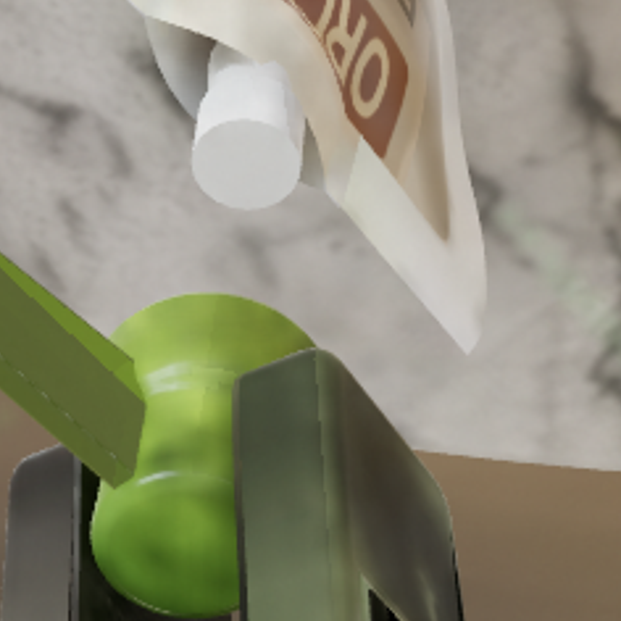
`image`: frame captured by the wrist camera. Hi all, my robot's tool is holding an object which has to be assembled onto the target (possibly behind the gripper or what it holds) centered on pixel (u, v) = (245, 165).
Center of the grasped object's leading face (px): (216, 375)
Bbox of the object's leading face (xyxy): [102, 280, 330, 465]
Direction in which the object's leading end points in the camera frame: [0.02, -0.54, 0.84]
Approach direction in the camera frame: [0.01, -0.61, 0.80]
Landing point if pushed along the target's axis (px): (243, 128)
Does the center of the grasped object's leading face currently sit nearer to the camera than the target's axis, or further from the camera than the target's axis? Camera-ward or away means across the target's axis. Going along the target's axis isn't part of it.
Nearer
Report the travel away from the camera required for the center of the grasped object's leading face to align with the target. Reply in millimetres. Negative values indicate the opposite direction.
3.9
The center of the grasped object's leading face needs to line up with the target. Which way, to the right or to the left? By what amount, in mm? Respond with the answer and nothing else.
0.5 mm right
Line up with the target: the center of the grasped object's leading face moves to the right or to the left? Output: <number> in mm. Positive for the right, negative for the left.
0.5
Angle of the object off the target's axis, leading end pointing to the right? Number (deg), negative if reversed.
1
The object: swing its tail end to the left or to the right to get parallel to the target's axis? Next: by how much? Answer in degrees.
1° right
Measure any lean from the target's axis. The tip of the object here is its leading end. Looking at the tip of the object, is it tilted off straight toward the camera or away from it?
Away
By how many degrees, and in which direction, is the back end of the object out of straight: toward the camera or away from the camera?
5°, toward the camera
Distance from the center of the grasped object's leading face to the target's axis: 3.9 mm
